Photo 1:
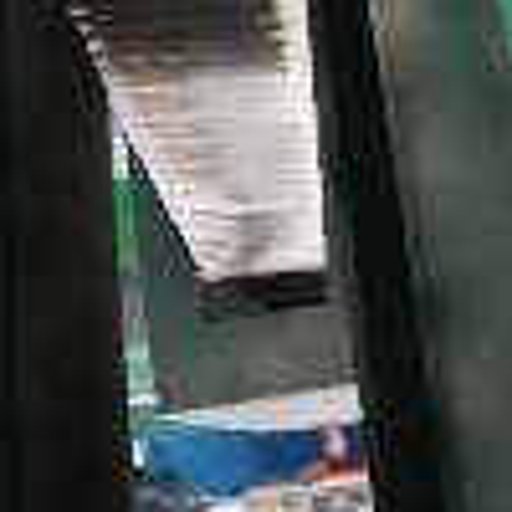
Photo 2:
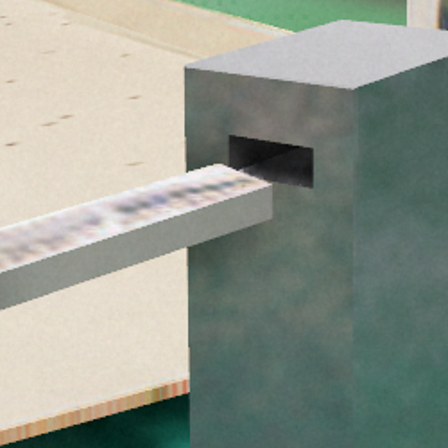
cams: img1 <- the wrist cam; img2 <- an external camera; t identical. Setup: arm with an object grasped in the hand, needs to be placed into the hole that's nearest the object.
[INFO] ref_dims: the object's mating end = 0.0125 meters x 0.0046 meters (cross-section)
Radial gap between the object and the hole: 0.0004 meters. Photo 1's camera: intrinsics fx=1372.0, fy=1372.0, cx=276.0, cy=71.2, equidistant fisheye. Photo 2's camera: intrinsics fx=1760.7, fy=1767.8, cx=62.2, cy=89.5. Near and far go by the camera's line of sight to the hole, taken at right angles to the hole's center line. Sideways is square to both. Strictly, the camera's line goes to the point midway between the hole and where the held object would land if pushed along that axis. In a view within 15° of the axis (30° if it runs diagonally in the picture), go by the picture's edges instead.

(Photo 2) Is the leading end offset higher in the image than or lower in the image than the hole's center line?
Lower

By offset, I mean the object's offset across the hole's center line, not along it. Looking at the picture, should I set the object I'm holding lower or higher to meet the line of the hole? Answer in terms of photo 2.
higher

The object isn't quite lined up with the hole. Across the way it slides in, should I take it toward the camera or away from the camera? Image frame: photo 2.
toward

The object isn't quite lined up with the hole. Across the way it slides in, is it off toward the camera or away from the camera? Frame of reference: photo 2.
away

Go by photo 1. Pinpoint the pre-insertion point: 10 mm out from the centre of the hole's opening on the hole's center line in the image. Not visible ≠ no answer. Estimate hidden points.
(232, 274)

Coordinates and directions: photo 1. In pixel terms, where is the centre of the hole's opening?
(260, 288)

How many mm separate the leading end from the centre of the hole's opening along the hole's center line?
2.7 mm

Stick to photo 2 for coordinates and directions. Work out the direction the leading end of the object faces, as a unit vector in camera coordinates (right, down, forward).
[0.80, -0.20, 0.57]

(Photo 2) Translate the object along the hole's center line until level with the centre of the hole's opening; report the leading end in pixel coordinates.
(261, 184)

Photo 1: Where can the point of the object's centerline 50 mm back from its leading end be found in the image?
(216, 64)

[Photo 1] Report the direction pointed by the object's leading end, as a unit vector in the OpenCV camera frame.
[0.05, 0.36, 0.93]

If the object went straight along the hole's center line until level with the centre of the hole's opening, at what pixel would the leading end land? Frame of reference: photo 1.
(270, 253)

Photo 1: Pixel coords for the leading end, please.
(263, 249)

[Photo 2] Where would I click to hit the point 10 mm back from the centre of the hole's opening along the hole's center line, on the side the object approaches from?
(226, 177)

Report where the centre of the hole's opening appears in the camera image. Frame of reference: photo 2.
(270, 161)

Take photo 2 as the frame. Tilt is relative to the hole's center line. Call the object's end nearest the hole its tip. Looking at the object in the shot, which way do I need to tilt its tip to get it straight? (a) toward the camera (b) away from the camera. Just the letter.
b

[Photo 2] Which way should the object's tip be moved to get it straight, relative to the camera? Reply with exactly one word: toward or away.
away

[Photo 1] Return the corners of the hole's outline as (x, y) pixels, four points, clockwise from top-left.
(195, 274), (320, 250), (328, 303), (202, 325)

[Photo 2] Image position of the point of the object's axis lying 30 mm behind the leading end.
(68, 245)

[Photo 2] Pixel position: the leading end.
(249, 189)
